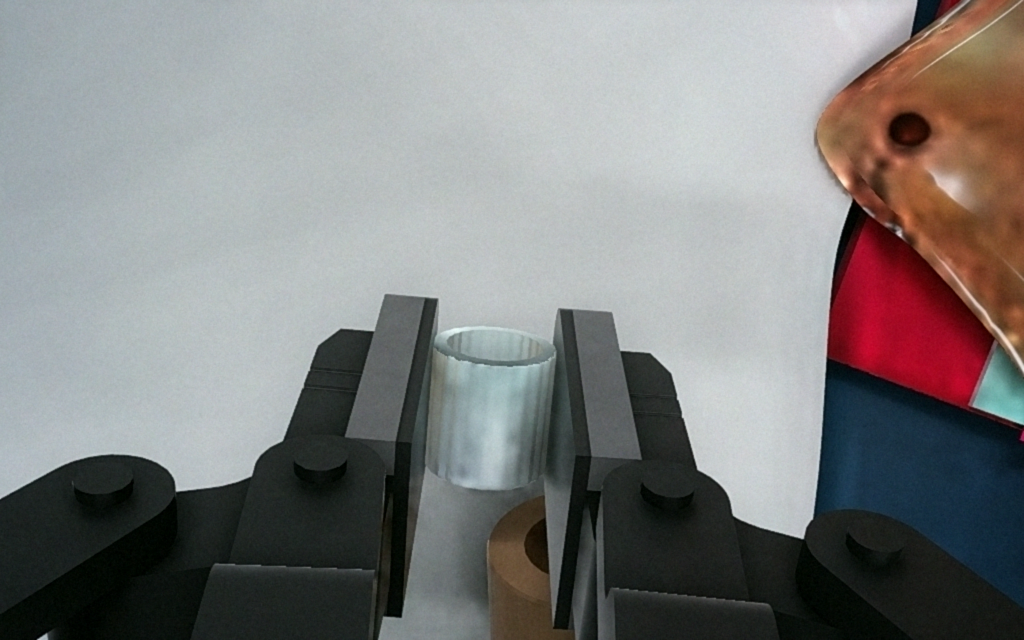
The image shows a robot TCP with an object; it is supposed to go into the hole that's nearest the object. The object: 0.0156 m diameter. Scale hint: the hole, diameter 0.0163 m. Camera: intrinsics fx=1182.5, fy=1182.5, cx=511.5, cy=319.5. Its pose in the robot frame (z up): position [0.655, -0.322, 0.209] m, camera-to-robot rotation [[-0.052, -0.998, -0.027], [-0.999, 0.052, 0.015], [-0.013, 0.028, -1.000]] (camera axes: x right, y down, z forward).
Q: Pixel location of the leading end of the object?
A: [484, 466]
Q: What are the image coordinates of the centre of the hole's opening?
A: [583, 544]
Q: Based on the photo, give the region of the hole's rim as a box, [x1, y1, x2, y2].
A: [523, 509, 642, 582]
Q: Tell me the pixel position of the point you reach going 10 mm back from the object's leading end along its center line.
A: [490, 393]
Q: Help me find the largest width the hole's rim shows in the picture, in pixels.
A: 119
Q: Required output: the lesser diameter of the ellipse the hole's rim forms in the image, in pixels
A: 73
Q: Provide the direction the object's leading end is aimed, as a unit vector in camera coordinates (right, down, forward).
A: [-0.09, 0.95, 0.29]
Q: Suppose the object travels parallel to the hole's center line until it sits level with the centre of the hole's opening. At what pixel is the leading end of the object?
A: [488, 569]
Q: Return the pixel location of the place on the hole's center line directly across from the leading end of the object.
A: [583, 443]
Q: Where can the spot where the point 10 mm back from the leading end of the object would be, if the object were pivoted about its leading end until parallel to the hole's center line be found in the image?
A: [481, 399]
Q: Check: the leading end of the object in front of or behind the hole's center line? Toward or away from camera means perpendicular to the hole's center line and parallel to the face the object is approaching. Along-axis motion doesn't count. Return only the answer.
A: In front
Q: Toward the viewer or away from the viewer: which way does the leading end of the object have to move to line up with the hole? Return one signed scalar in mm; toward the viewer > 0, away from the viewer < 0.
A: -5.1
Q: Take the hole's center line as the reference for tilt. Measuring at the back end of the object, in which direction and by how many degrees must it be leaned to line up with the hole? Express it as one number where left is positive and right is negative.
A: +7°
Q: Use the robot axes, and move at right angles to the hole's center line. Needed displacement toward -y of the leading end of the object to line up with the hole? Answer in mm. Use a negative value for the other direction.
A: +13.0
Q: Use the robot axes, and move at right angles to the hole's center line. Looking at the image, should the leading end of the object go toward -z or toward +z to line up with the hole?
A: -z
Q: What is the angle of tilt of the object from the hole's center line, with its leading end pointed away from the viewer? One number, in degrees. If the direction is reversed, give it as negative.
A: -9
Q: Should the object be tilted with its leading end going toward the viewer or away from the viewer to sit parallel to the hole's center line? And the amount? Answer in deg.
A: 9° away
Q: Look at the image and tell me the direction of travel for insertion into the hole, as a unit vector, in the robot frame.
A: [-0.91, 0.03, -0.42]
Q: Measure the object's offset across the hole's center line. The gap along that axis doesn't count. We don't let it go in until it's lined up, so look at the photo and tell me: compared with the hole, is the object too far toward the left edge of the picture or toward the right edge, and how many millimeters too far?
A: Toward the left edge, 13.0 mm
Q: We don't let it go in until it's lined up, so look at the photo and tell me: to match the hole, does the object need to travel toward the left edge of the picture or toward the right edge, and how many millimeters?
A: Toward the right edge, 13.0 mm
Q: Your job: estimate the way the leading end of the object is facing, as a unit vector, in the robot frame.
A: [-0.95, 0.14, -0.26]
